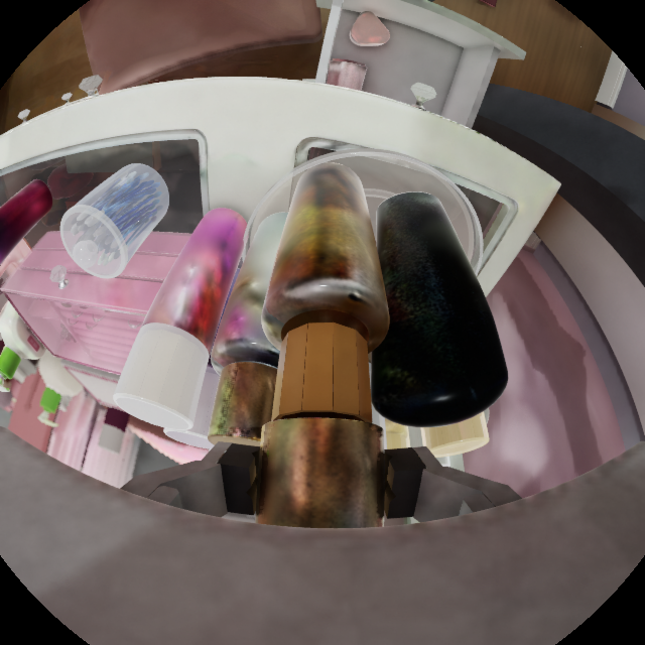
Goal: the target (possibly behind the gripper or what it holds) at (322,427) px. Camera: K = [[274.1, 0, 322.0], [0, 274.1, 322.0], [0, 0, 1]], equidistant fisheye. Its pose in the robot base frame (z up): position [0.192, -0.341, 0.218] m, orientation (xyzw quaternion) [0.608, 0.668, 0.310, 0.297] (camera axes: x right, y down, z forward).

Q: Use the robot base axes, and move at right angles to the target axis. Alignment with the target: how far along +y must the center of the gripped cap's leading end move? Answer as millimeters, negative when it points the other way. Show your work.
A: Move right ≈ -0.2 mm, along [-0.08, 1.00, 0.00]
Move farther from the camera ≈ 1.5 mm, along [1.00, 0.08, 0.00]
y: -0.2 × 1.0 + 1.5 × 0.08 = -0.1 mm
Final answer: -0.1
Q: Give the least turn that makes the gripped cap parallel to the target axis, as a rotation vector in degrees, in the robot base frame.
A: [0, -5, 0]
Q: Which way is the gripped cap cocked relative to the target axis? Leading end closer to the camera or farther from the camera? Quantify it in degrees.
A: 5° closer
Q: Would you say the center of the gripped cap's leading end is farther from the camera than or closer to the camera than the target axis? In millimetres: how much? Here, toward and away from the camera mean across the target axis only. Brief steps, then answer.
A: Leading end at [322, 432], target at [322, 427]
Gap along the axis ≈ 2.1 mm
Pushed straight on, it lands at [322, 426]
Its miss has a component of 1.3 px closer to the camera
Scale that way ≈ 0.86 px/mm
Offset = 1.3 / 0.86 = 1.5 mm
Final answer: 1.5 mm closer
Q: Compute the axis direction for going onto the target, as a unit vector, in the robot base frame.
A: [0.00, 0.00, -1.00]
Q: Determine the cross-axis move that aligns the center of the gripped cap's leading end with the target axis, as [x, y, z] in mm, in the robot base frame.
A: [1.5, -0.1, 0.0]
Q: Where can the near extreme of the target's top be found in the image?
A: [322, 410]
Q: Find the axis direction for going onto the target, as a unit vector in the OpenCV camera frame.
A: [0.02, -0.78, 0.63]
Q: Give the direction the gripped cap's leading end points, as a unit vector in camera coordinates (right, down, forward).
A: [0.03, -0.82, 0.57]
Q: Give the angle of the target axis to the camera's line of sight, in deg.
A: 73
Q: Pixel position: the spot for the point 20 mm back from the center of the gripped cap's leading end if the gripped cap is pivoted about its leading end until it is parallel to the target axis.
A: [321, 491]
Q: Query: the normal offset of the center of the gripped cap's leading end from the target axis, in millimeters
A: 1.5
